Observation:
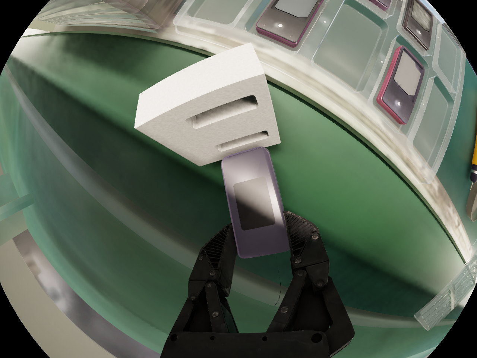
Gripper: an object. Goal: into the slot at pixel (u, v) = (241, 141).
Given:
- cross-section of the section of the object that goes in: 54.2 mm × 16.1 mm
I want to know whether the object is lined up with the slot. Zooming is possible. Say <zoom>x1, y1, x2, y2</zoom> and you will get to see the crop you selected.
<zoom>140, 120, 350, 330</zoom>
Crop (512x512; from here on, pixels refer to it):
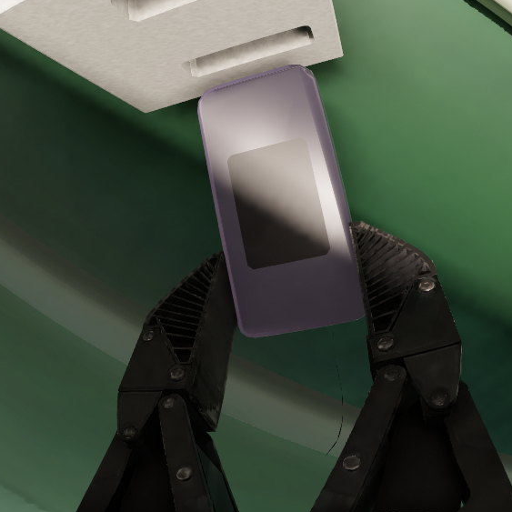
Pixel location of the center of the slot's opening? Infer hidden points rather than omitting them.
(247, 52)
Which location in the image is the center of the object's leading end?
(254, 79)
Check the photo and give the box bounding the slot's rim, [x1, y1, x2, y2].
[178, 24, 315, 78]
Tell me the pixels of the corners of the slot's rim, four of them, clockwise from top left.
(178, 64), (309, 24), (315, 42), (194, 78)
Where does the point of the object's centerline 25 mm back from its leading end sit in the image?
(265, 132)
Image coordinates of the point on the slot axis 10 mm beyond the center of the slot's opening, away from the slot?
(252, 74)
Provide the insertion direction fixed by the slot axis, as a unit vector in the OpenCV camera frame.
[-0.17, -0.95, 0.28]
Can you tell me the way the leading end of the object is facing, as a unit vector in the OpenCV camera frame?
[-0.19, -0.95, 0.24]
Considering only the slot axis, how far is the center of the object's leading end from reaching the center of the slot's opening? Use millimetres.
3.5 mm
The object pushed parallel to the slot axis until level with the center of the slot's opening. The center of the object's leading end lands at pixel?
(252, 72)
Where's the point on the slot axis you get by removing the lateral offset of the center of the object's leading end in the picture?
(249, 59)
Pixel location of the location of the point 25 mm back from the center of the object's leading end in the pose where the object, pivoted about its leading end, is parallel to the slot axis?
(264, 131)
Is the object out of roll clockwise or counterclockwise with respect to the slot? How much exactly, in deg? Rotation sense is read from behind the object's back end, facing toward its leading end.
1° clockwise
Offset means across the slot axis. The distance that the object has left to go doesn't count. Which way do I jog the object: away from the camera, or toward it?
toward
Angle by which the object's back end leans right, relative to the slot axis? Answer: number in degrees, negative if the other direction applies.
1
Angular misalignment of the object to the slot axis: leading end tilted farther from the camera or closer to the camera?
Closer
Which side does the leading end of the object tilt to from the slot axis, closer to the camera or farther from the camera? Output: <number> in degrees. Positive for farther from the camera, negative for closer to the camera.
-3
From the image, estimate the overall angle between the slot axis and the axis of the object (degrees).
3
